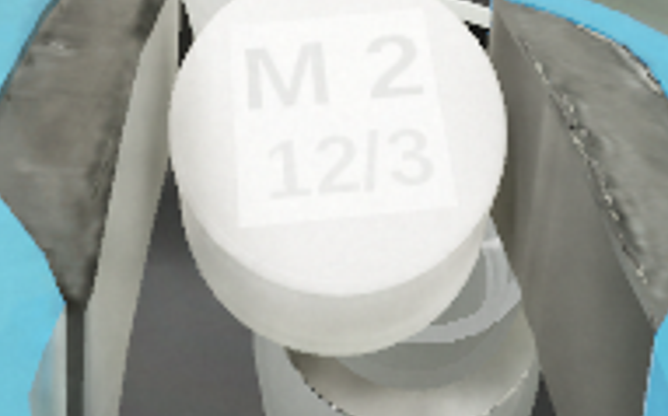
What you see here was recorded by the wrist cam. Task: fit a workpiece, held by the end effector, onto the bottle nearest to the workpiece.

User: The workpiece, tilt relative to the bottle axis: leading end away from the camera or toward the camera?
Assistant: away
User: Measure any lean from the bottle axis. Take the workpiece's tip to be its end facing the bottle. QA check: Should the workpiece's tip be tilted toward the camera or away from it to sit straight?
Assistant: The tip should be tilted 3° toward the camera.
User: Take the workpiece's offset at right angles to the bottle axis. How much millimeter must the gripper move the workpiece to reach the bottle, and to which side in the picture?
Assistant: 11.6 mm to the right
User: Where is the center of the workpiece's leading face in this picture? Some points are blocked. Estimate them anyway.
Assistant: [334, 187]
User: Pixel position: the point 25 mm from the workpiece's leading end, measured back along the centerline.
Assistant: [336, 117]
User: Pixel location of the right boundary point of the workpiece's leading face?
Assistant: [486, 207]
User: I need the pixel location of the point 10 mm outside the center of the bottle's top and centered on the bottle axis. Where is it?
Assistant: [421, 178]
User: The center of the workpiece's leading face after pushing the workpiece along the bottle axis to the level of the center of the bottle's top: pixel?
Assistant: [334, 199]
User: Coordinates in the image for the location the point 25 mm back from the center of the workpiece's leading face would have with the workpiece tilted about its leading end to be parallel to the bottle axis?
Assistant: [334, 105]
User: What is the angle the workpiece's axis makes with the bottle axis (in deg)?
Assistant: 4 degrees
